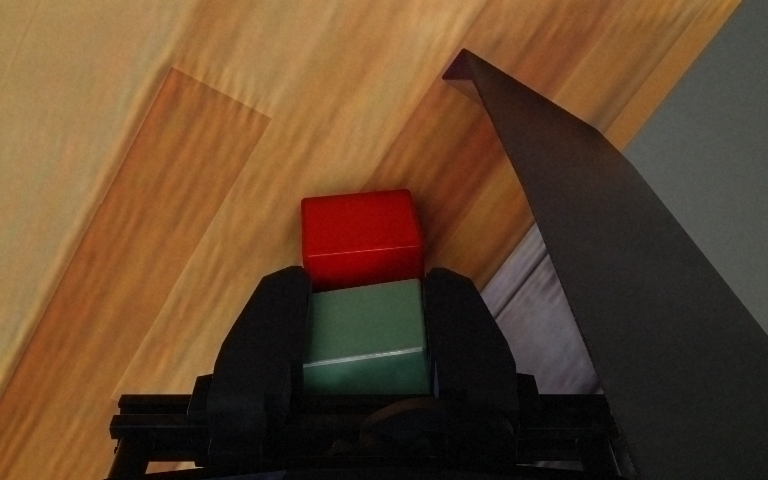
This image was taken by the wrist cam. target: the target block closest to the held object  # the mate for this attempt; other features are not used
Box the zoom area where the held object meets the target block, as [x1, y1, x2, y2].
[270, 230, 490, 450]
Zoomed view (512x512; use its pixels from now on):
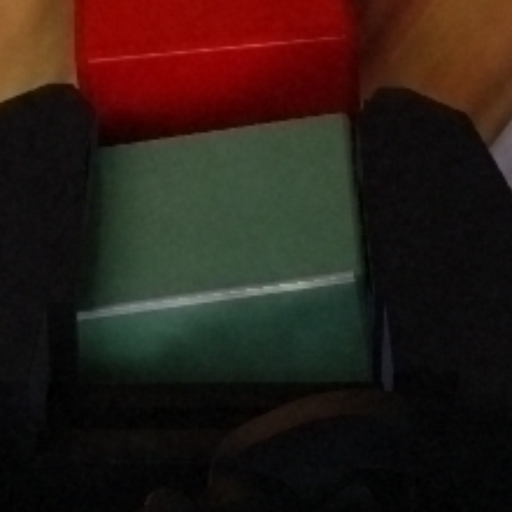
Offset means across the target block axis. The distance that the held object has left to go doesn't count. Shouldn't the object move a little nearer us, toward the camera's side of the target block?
Yes
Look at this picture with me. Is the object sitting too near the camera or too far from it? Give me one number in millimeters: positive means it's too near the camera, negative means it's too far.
-4 mm
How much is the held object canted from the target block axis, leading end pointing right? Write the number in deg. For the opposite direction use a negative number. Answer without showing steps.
+4
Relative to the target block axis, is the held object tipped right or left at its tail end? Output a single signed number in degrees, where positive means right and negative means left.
-4
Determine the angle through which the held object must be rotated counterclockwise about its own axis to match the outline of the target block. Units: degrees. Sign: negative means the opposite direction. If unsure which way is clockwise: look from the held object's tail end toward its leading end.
-6
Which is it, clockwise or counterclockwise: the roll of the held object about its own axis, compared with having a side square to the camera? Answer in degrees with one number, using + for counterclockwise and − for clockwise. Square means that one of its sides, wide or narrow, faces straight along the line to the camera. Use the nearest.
+10
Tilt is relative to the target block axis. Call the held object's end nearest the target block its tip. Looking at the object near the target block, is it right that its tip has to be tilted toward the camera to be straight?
Yes
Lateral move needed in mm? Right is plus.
1 mm
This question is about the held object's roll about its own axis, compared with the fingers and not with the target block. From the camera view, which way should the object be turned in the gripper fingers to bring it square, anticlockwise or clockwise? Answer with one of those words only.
clockwise
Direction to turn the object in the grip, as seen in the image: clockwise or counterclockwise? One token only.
clockwise
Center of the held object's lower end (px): [229, 247]
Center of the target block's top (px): [225, 157]
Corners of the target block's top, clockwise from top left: [73, 55], [359, 28], [366, 252], [99, 279]
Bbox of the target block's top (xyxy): [73, 28, 366, 279]
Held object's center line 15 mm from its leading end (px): [229, 334]
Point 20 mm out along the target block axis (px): [241, 271]
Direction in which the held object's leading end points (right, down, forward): [-0.02, -0.48, 0.88]
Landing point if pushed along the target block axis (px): [221, 188]
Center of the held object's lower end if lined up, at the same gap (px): [233, 215]
